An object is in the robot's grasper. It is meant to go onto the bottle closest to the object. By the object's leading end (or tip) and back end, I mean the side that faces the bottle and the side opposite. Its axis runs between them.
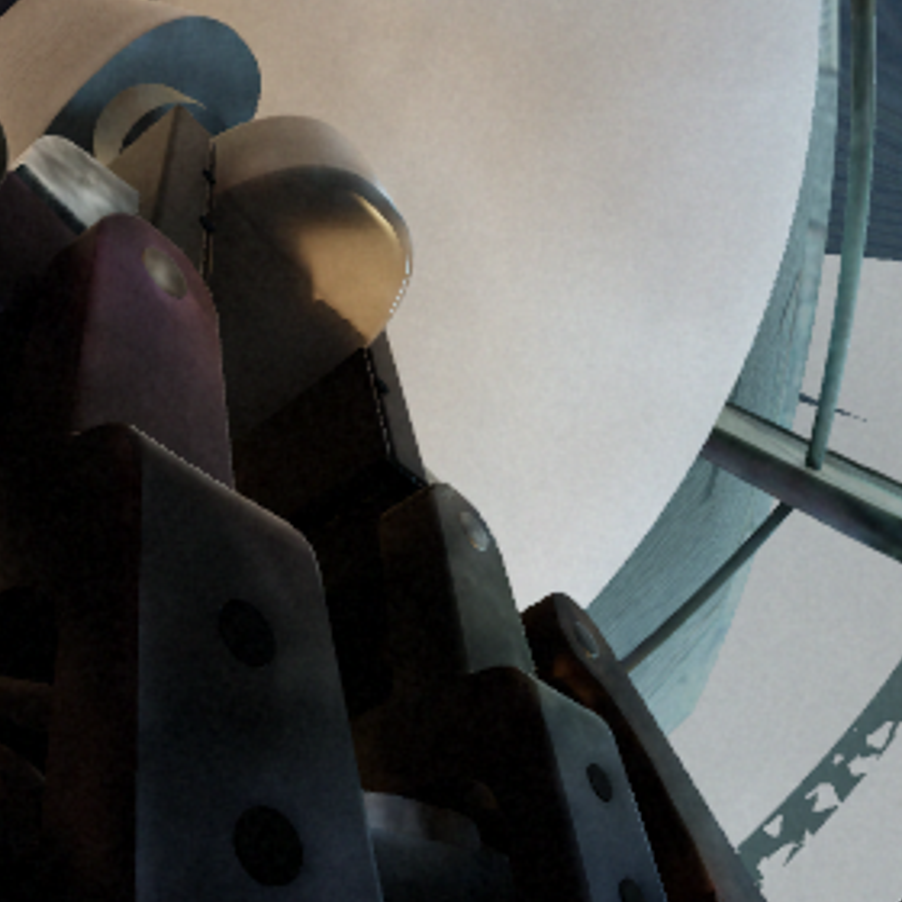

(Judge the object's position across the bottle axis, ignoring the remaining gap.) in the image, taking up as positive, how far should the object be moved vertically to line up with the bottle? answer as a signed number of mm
+9.1 mm
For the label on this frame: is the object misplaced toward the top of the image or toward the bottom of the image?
Bottom
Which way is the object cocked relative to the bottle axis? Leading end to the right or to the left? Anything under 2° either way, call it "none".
Right
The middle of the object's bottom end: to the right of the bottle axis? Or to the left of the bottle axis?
Right
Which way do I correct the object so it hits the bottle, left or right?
left
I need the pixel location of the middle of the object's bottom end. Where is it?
(222, 254)
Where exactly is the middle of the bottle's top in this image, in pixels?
(177, 162)
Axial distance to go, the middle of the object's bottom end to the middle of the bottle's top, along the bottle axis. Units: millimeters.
13.8 mm
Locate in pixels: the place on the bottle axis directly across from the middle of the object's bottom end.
(215, 191)
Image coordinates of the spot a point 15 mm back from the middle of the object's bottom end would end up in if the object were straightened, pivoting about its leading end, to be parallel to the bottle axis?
(274, 301)
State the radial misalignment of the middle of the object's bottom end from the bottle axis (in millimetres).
9.2
